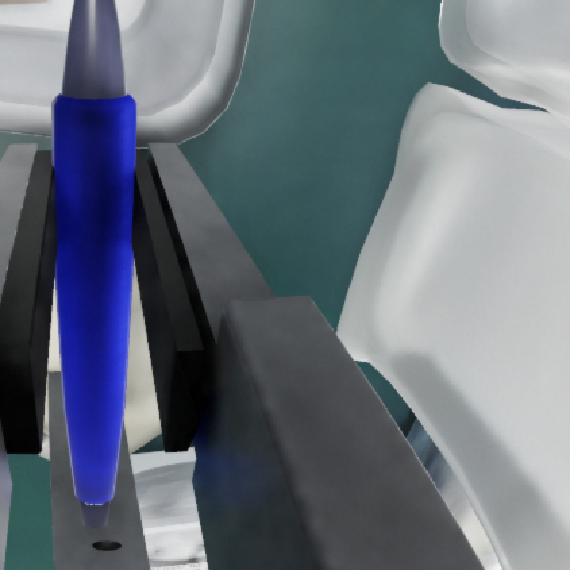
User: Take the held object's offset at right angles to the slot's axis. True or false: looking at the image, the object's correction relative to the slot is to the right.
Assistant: True

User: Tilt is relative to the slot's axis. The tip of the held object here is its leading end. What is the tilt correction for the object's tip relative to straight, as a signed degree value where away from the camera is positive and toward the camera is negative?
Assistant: -7°
